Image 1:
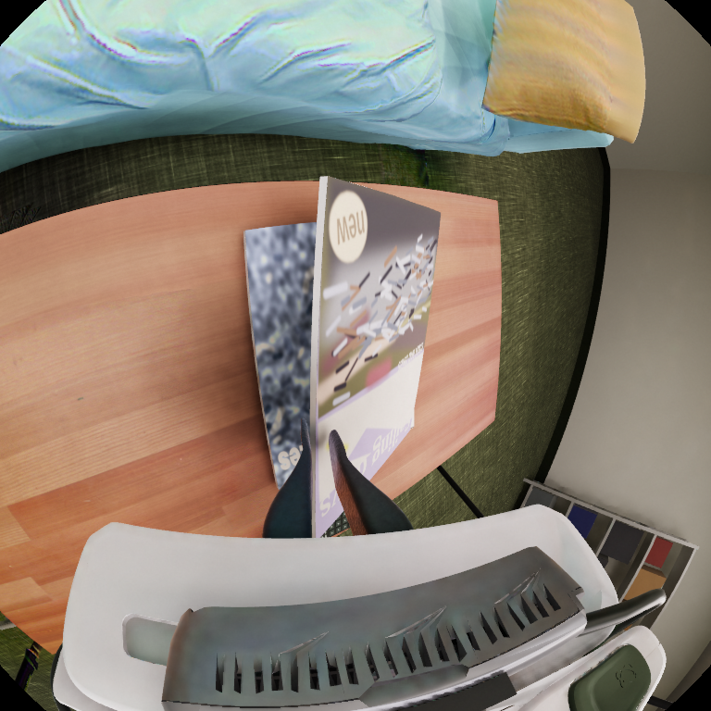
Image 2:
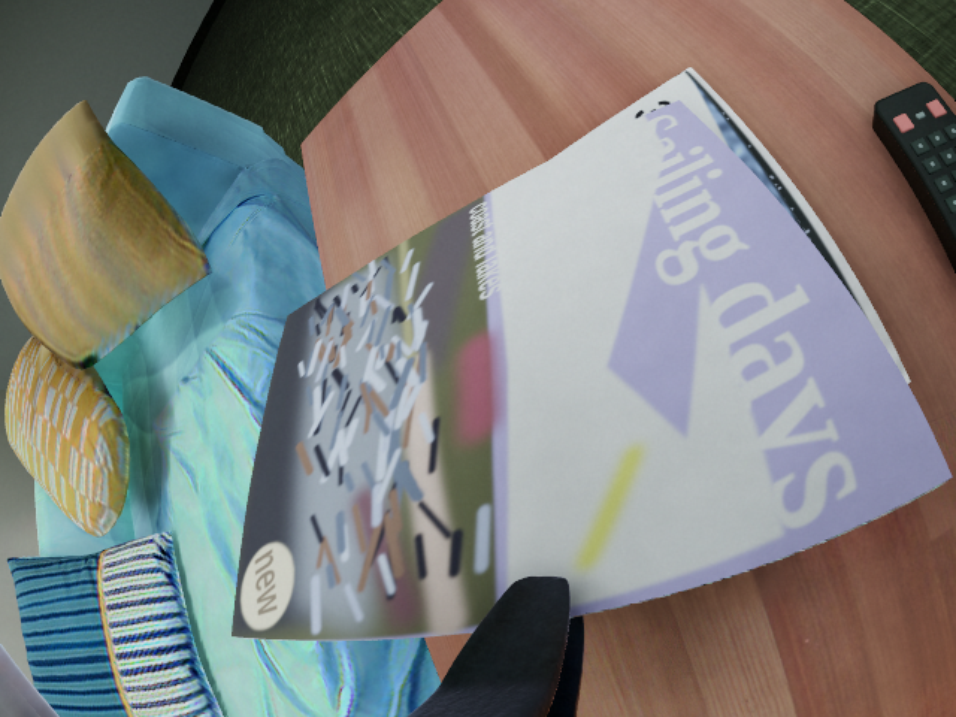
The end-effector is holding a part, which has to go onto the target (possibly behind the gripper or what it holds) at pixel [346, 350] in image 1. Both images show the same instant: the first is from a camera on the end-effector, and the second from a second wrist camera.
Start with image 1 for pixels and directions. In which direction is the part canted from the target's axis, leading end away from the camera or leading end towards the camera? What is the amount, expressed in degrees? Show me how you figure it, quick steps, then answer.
Leading end at [383, 359]
10 mm back along its center line: [394, 362]
If it were straight, that would be at [391, 362]
The difference has a component of 3.2 px away from the camera
At about 0.83 px/mm, that's 3.2 / 0.83 = 3.9 mm
Its rear end leans asin(3.9 / 10) = 23° that way, so its leading end points towards the camera
=> towards, 23 degrees
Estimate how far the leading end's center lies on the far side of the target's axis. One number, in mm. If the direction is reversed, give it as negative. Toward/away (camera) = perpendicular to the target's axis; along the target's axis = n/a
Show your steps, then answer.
Image 1: leading end at [383, 359], target at [346, 350]
Image 2: leading end at [470, 362], target at [563, 341]
Let g be the gap along the axis, d the offset away from image 1's camera, and s the offset downward in image 1
s ≈ -1.7 mm
In image 1 it looks 31.7 mm out along the axis: 0.63 g + 0.78 d = 31.7
In image 2 it looks 20.0 mm across the axis (down is positive): -0.94 d - 0.33 s = 20.0
Solving: g = 75.9 mm, d = -20.7 mm
=> -20.7
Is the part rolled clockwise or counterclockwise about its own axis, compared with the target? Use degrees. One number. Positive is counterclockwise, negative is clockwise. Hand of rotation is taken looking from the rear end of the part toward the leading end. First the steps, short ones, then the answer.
Across its leading end, its midline runs from [368, 474] to [399, 198]
Matched to the target, that would run from [370, 472] to [397, 198]
So it's rolled about 2° clockwise
=> -2
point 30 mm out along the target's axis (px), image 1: [364, 355]
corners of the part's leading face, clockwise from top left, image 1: [318, 176], [437, 211], [406, 429], [311, 538]
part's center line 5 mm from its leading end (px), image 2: [464, 355]
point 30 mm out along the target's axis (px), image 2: [536, 331]
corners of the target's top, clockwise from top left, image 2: [356, 308], [684, 70], [905, 406], [431, 591]
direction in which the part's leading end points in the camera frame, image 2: [0.52, 0.51, 0.69]
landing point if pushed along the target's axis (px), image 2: [558, 380]
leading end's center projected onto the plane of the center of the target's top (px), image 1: [331, 343]
